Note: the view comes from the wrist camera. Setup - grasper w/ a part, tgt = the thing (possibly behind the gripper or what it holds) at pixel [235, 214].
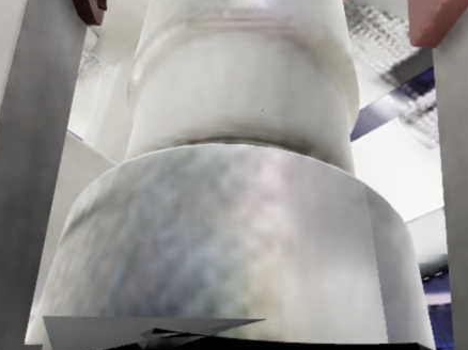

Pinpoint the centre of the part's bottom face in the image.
(234, 258)
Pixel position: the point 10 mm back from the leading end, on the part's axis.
(231, 309)
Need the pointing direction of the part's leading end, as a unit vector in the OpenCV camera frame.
[0.11, -0.67, 0.73]
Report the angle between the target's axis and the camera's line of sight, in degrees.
54
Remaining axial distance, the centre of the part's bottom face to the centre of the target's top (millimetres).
17.6 mm
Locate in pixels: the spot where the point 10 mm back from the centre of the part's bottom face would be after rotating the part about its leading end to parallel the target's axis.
(232, 309)
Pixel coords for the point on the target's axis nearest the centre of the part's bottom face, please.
(232, 286)
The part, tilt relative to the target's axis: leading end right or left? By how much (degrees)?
1° right
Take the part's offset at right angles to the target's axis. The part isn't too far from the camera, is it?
No, it isn't.
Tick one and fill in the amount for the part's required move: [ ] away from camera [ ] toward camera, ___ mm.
Away from camera, 10.2 mm
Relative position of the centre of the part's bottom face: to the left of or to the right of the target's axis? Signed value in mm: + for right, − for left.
0.2
